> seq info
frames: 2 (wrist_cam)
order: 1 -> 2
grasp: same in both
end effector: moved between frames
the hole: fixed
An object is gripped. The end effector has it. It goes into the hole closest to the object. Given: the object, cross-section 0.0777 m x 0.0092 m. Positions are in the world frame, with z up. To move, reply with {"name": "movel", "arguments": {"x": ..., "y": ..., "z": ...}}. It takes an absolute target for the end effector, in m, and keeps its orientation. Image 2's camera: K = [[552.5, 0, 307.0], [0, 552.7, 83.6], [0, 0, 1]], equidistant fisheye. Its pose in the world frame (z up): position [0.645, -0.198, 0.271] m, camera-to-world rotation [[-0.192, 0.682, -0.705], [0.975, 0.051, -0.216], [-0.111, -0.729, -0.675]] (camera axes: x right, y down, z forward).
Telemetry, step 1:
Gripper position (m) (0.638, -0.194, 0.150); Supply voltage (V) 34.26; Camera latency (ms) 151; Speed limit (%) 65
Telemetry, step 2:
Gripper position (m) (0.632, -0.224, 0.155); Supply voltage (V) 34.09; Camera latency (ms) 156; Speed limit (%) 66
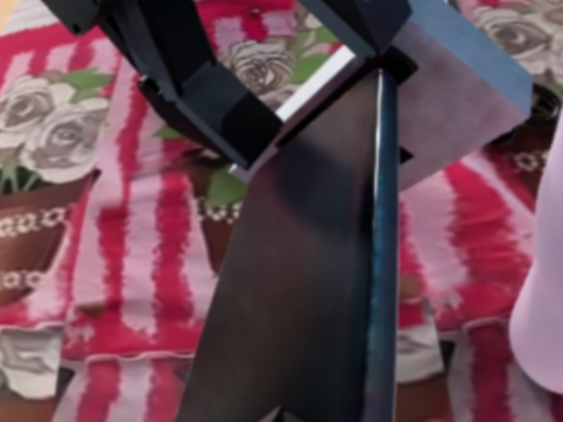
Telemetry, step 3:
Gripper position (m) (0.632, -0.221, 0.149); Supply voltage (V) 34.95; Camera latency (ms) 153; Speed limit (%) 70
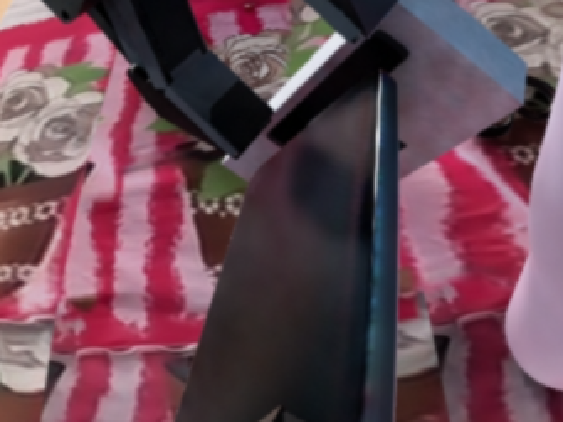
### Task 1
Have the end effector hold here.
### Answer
{"name": "movel", "arguments": {"x": 0.632, "y": -0.221, "z": 0.149}}
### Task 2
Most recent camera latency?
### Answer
153 ms
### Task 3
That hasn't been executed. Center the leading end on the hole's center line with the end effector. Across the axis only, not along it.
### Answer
{"name": "movel", "arguments": {"x": 0.632, "y": -0.221, "z": 0.151}}
